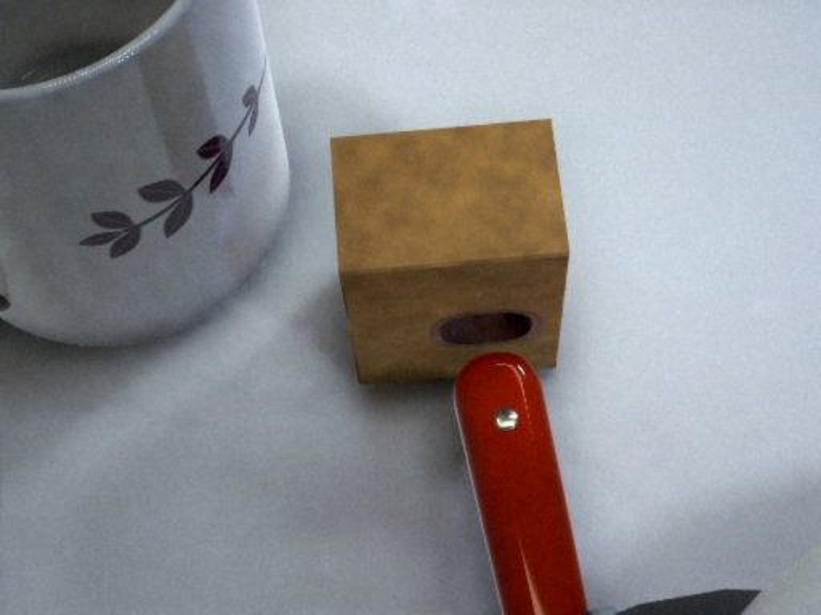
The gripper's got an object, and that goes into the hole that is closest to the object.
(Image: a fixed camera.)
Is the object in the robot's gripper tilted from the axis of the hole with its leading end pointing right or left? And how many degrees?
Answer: 6 degrees left
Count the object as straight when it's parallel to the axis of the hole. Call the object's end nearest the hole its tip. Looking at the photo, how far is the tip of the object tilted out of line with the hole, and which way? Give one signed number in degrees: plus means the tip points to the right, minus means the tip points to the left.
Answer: -6°
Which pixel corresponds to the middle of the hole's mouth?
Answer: (485, 328)
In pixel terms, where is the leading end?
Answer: (489, 356)
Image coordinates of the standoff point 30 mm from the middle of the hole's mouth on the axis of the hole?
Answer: (500, 467)
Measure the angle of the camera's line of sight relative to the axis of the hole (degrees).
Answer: 65
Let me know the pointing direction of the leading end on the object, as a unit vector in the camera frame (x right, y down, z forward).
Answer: [-0.17, -0.88, 0.45]
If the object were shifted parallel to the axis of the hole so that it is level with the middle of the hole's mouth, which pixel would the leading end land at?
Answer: (486, 329)
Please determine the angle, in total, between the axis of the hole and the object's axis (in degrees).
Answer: 6
